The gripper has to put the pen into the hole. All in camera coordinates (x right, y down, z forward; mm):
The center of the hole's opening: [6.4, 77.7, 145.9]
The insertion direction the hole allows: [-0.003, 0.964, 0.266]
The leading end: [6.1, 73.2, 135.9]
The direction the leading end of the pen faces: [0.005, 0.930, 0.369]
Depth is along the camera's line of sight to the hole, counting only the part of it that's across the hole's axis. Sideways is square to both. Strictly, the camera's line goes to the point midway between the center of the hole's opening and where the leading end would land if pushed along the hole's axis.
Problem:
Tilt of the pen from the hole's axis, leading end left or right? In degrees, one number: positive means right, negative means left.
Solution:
0

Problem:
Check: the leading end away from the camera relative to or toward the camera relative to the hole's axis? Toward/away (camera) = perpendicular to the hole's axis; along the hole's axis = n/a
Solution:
Toward

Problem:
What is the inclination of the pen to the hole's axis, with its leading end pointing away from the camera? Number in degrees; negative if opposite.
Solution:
6
